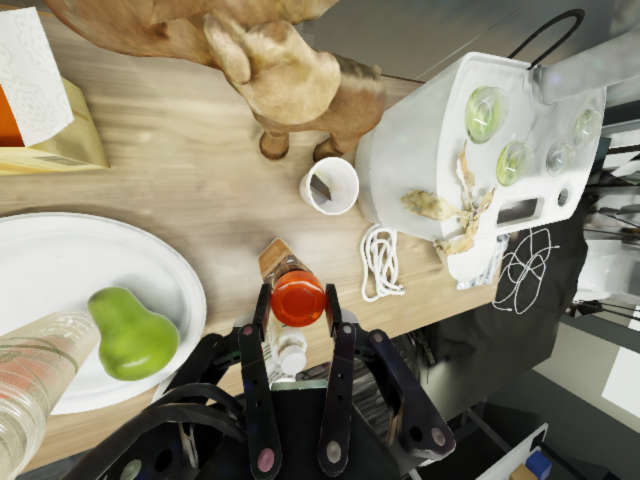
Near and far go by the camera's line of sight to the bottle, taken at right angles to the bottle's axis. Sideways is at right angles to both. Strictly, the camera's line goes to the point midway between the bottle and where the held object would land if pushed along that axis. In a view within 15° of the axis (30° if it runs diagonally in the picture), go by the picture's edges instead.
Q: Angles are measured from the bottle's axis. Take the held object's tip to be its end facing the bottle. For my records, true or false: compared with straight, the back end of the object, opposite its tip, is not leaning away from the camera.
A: True
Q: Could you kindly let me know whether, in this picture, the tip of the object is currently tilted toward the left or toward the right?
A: The tip is tilted toward the right.
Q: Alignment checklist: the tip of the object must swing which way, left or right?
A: left
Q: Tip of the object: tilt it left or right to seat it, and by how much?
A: Left by 12°
